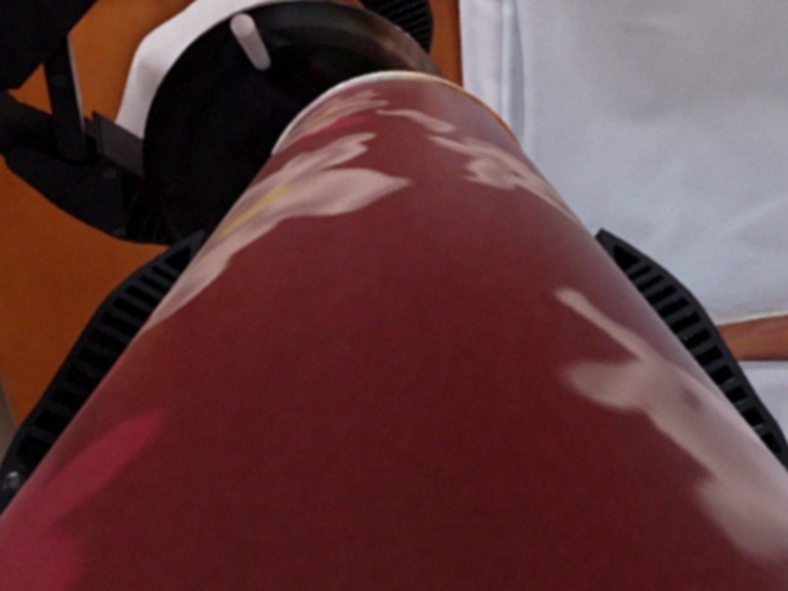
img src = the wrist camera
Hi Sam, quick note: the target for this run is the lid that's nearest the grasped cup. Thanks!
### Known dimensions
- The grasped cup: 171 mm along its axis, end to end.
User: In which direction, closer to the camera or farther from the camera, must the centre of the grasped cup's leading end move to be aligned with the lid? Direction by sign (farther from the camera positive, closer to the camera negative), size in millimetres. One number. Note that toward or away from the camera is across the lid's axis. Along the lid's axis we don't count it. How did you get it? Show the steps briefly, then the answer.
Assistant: Leading end at [397, 193], lid at [311, 172]
Gap along the axis ≈ 17.6 mm
Pushed straight in, it lands at [389, 170]
Its miss has a component of 15.1 px farther from the camera
Scale that way ≈ 3.37 px/mm
Offset = 15.1 / 3.37 = 4.5 mm
=> -4.5
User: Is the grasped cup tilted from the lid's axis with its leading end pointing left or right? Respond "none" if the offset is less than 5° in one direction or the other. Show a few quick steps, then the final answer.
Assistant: Leading end at [397, 193]
50 mm back along its center line: [400, 289]
If it were straight, that would be at [433, 287]
The difference has a component of 32.9 px left
At about 5.22 px/mm, that's 32.9 / 5.22 = 6.3 mm
Its tail end leans asin(6.3 / 50) = 7° that way, so its leading end points right
=> Right
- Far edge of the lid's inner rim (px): [337, 282]
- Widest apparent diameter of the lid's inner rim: 257 px
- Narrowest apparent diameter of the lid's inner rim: 238 px
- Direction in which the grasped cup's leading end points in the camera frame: [-0.02, -0.33, 0.94]
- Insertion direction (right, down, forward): [-0.14, -0.33, 0.93]
